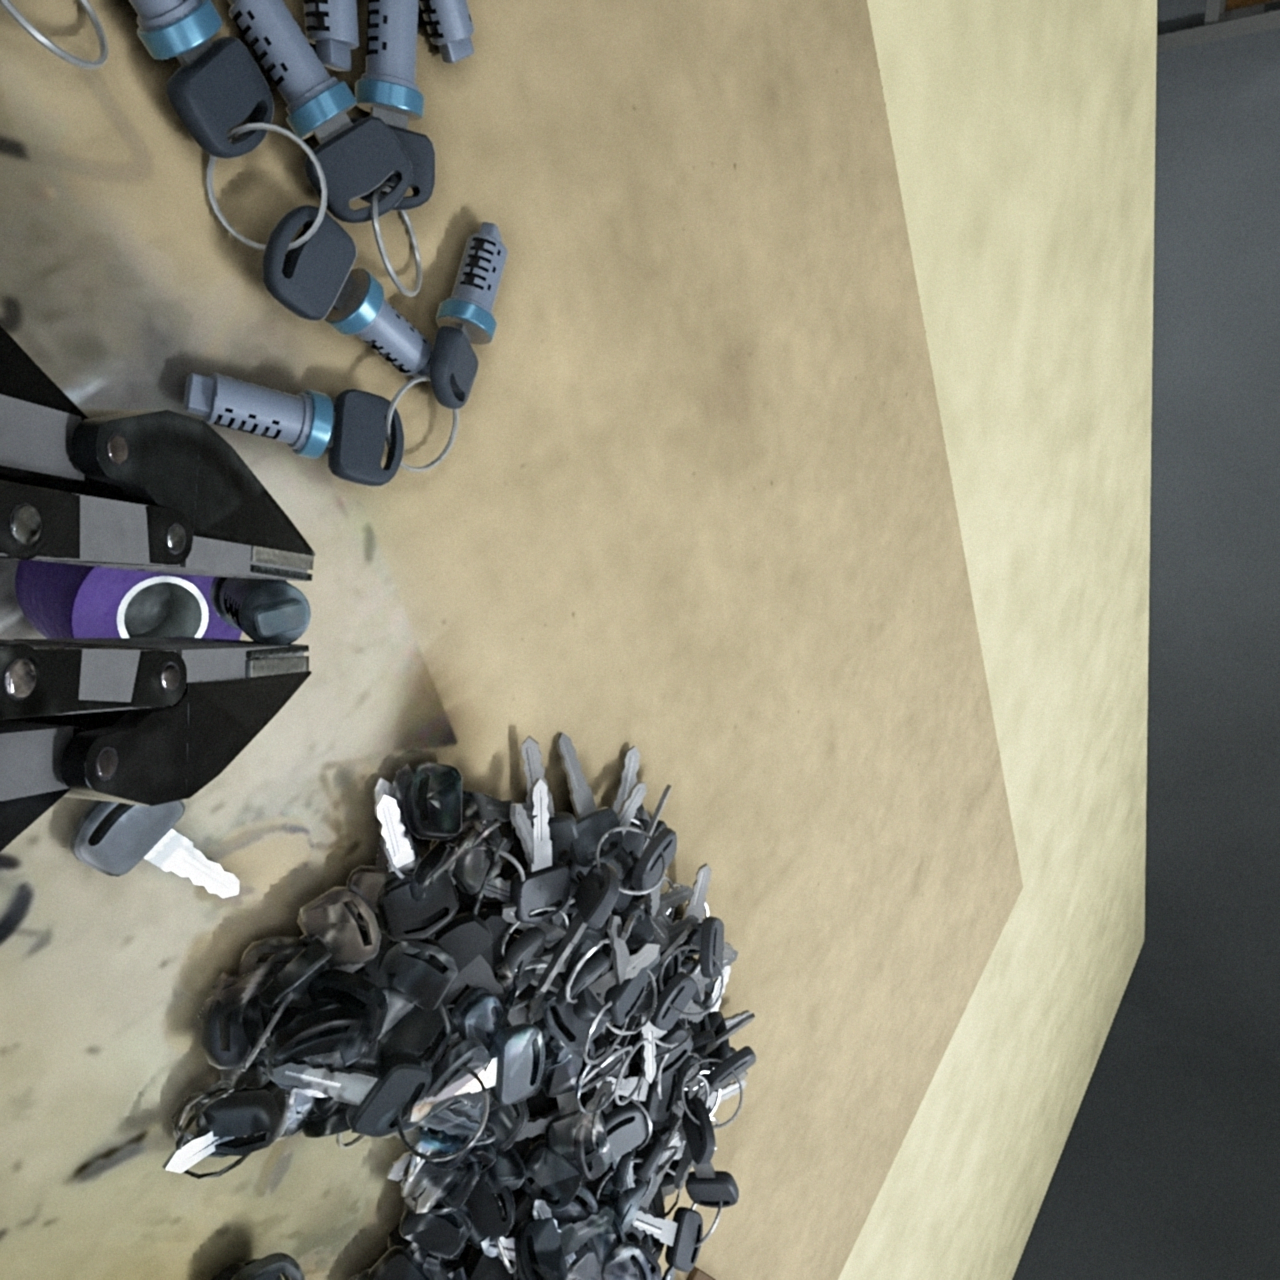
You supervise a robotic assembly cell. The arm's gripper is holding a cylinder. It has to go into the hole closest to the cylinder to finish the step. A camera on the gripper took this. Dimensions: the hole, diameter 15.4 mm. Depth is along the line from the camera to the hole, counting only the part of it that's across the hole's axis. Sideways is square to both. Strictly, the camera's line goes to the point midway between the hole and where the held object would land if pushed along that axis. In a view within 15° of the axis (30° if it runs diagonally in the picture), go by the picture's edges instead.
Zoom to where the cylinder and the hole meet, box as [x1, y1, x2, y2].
[10, 430, 330, 750]
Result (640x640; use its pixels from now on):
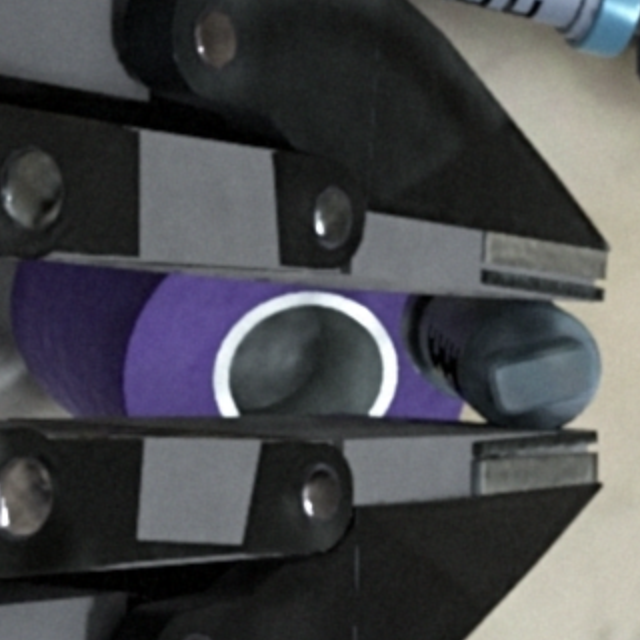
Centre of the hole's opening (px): [308, 375]
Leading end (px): [476, 326]
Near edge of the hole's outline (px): [237, 343]
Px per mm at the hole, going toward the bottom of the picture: 9.7
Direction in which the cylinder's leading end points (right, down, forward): [-0.57, -0.20, 0.80]
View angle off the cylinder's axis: 14 degrees
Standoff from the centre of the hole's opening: 15 mm
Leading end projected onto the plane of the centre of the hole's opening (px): [417, 301]

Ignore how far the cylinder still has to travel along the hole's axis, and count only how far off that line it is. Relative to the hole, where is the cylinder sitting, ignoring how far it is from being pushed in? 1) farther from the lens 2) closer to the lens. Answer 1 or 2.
1

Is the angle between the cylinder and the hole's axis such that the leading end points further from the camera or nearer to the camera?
Further

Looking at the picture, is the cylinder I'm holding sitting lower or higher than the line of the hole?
higher

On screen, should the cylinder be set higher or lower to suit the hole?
lower
